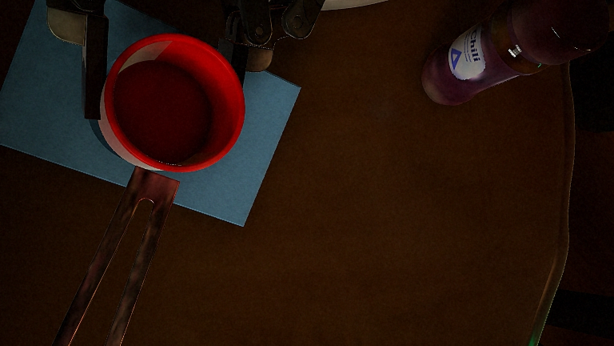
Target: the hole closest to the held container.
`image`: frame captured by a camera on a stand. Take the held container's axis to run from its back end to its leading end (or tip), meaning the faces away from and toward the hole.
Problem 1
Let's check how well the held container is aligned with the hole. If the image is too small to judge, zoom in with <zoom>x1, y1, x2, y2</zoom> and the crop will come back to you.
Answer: <zoom>70, 0, 300, 230</zoom>
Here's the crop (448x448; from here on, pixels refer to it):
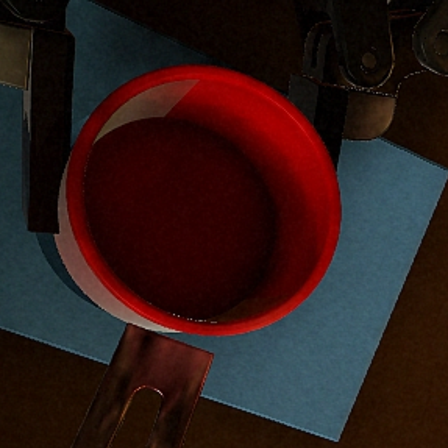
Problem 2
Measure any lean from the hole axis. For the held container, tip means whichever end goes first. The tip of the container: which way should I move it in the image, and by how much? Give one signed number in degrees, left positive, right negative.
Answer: -15.1°
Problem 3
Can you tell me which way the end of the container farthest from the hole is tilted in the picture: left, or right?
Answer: Right
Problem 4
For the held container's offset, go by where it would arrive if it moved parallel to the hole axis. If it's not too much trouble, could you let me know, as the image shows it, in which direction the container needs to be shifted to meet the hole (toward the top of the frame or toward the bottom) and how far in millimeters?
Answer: Toward the top of the frame, 1 mm
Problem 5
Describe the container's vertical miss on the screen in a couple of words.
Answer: Too far down
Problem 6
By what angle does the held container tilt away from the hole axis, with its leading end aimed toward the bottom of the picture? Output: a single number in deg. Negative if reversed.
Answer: 7.6
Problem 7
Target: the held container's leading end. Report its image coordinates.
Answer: [174, 222]
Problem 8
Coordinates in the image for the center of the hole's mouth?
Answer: [150, 214]
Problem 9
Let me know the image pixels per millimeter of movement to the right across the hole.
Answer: 4.2
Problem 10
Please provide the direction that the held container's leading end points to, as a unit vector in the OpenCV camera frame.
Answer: [-0.52, -0.01, 0.86]
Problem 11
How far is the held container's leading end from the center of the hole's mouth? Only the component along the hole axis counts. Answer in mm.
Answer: Can't tell exactly from nearly end-on: about 11 to 35 mm. A side view would help.
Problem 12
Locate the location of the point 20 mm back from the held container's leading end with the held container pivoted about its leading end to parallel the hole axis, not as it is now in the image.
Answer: [169, 224]
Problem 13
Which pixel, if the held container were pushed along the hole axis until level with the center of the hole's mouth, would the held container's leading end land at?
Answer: [180, 219]
